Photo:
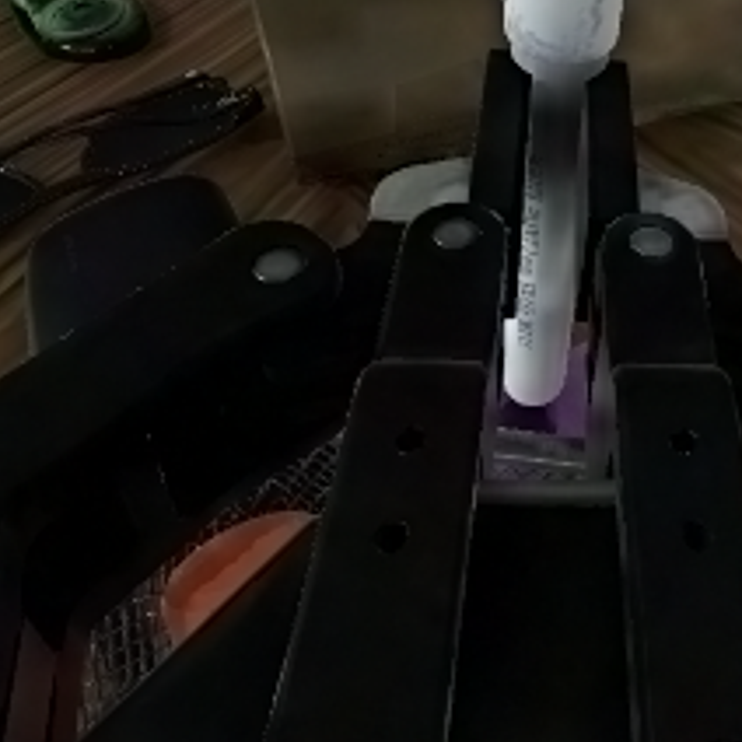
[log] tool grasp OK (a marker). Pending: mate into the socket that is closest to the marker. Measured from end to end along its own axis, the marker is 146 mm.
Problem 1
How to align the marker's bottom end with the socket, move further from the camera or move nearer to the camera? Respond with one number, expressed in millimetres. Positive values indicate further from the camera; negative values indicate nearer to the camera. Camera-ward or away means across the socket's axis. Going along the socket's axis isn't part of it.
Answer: -0.5
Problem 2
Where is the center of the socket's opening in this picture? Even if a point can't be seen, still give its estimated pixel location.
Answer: (528, 420)
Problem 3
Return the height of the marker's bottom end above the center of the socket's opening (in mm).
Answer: 16.5
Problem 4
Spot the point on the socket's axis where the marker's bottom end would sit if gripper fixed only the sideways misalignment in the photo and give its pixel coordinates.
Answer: (527, 383)
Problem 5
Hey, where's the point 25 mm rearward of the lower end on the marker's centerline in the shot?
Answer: (539, 317)
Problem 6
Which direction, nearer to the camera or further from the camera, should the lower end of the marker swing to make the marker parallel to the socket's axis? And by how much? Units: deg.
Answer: 1 degree nearer
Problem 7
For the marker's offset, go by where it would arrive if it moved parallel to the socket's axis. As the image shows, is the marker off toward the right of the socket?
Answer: Yes
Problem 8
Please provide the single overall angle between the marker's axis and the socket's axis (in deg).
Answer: 3
